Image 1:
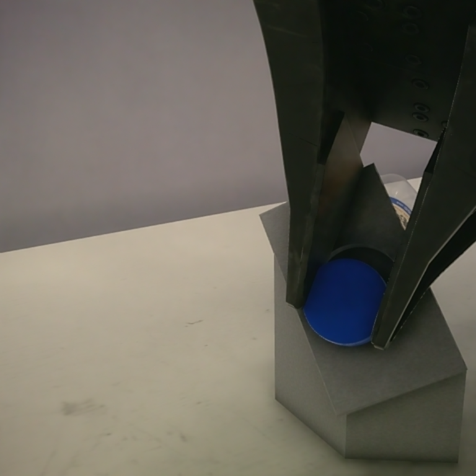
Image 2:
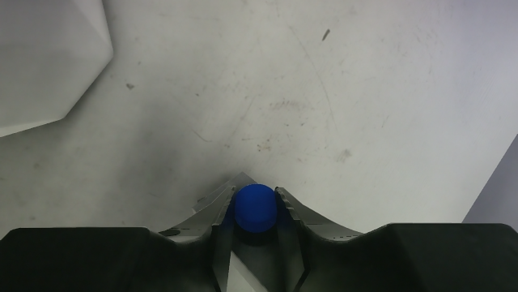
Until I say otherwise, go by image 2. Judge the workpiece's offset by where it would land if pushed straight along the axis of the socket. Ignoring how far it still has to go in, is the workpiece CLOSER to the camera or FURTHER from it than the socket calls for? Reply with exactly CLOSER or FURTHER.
FURTHER

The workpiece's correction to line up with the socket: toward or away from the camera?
Toward
